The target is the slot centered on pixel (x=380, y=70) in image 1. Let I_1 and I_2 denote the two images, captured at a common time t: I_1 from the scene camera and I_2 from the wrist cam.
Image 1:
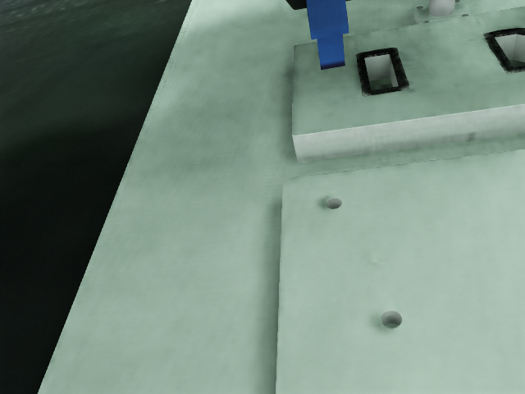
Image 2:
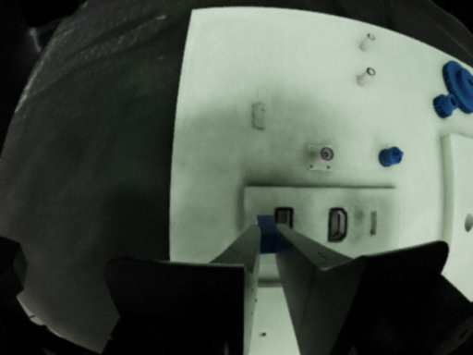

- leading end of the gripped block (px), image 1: [329, 48]
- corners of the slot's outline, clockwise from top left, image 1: [363, 55], [389, 51], [399, 86], [370, 90]
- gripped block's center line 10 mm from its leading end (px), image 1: [325, 14]
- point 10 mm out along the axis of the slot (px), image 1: [378, 36]
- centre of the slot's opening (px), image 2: [283, 226]
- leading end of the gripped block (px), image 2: [263, 229]
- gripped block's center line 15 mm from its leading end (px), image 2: [265, 236]
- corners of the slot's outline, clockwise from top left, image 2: [278, 210], [290, 210], [288, 241], [276, 241]
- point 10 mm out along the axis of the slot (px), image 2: [286, 228]
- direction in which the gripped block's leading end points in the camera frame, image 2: [0.03, -0.03, 1.00]
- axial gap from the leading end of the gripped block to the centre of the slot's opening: 9.3 mm
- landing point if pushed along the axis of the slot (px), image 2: [262, 226]
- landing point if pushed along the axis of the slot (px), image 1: [333, 78]
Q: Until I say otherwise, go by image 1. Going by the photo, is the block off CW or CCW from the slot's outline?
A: It's off 3° CCW.
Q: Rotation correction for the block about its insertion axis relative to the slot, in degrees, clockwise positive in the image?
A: +3
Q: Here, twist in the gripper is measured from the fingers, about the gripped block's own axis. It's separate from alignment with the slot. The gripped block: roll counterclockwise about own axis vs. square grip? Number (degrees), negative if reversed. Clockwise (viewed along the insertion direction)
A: 1
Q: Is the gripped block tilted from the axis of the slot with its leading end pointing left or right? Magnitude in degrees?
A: 1° left
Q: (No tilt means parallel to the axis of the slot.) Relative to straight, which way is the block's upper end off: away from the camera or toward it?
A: Its upper end is off toward the camera.
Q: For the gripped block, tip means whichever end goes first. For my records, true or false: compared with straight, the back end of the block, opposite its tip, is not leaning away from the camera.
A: True
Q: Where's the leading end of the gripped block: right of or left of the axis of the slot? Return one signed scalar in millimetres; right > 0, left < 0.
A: -13.3
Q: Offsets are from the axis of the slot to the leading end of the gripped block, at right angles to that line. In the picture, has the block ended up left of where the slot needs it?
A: Yes
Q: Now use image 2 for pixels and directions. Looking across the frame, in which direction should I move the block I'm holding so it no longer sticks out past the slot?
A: To the right.
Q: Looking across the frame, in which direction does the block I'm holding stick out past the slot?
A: To the left.
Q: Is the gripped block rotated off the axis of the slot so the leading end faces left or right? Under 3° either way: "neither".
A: neither
